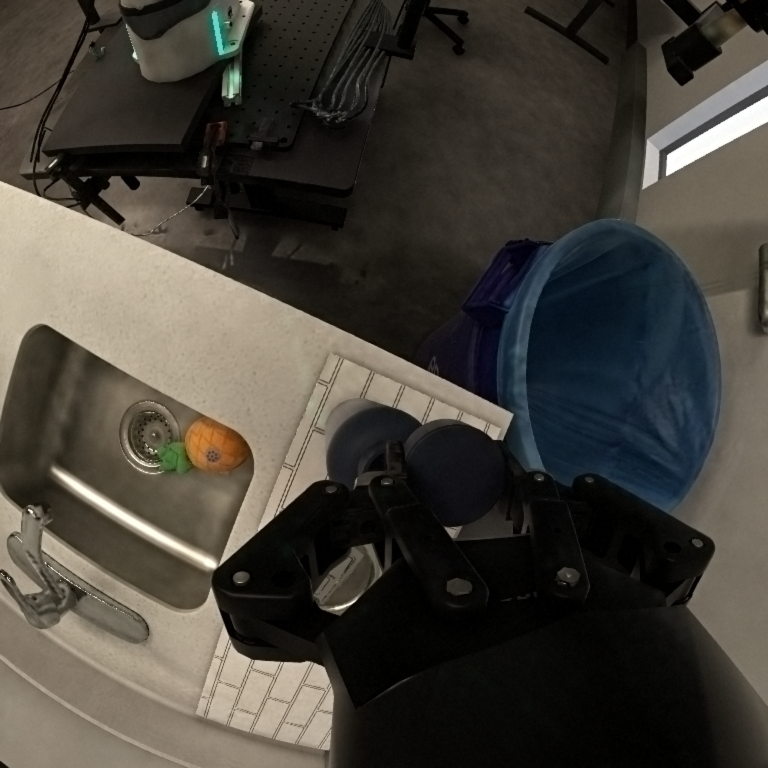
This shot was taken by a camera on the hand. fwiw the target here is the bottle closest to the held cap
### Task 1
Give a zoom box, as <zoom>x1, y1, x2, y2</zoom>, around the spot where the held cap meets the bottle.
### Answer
<zoom>340, 360, 530, 550</zoom>
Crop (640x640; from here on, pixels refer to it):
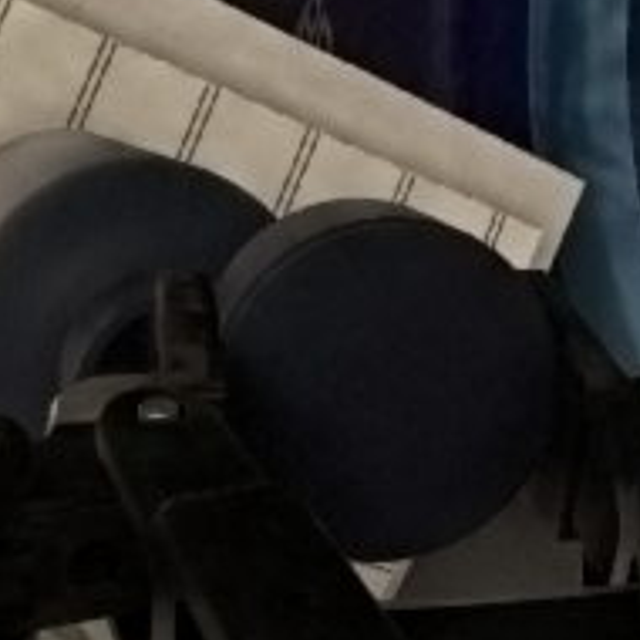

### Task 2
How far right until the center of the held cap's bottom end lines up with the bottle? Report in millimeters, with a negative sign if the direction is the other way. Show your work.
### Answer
Leading end at (352, 349), bottle at (188, 402)
Gap along the axis ≈ 27.4 mm
Pushed straight on, it lands at (297, 314)
Its miss has a component of 108.8 px right
Scale that way ≈ 6.17 px/mm
Offset = 108.8 / 6.17 = 17.6 mm
=> -17.6

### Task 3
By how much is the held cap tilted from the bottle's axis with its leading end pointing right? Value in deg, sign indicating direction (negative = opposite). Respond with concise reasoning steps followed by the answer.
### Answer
Leading end at (352, 349)
20 mm back along its center line: (377, 381)
If it were straight, that would be at (404, 381)
The difference has a component of 25.8 px left
At about 7.63 px/mm, that's 25.8 / 7.63 = 3.4 mm
Its back end leans asin(3.4 / 20) = 10° that way, so its leading end points right
=> 10

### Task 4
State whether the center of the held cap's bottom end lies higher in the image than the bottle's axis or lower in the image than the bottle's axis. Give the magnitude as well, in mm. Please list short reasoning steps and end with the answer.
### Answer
Leading end at (352, 349), bottle at (188, 402)
Gap along the axis ≈ 27.4 mm
Pushed straight on, it lands at (297, 314)
Its miss has a component of 83.3 px up in the image
Scale that way ≈ 6.15 px/mm
Offset = 83.3 / 6.15 = 13.5 mm
=> 13.5 mm higher
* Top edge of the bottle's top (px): (188, 288)
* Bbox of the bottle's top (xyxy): [73, 290, 299, 511]
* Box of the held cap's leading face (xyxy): [199, 196, 500, 494]
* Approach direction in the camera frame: [-0.16, 0.00, 0.99]
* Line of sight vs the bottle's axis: 18°
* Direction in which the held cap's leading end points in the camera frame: [0.01, 0.01, 1.00]
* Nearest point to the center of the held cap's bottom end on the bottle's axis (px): (227, 451)
